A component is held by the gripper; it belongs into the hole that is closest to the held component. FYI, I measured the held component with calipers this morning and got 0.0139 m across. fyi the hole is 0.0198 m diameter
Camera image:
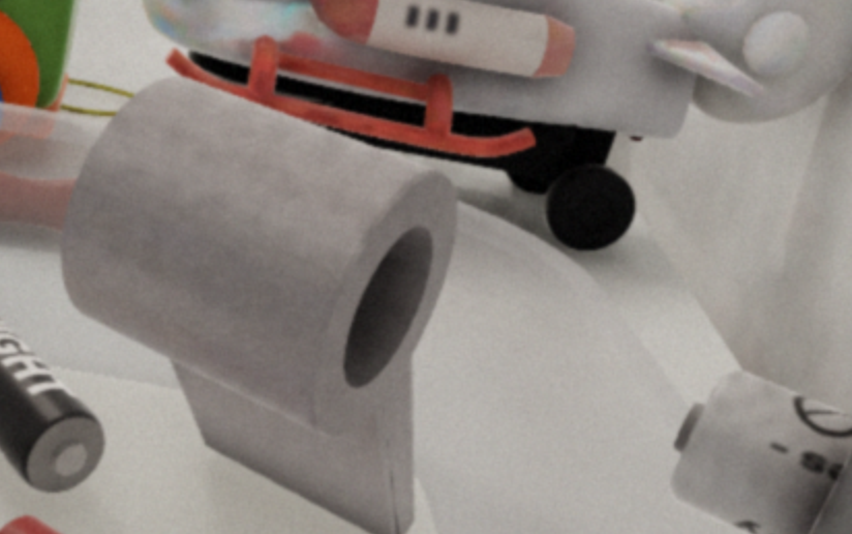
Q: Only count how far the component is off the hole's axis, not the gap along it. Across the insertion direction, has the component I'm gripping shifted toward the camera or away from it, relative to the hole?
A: It has shifted toward the camera.

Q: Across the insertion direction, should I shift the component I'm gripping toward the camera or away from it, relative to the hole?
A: I should shift it away from the camera.

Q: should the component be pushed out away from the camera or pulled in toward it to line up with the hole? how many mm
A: pushed out away from the camera, 5.9 mm

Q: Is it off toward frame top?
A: Yes

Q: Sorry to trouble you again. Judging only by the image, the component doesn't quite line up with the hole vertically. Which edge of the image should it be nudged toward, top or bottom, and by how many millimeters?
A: Bottom, 1.0 mm
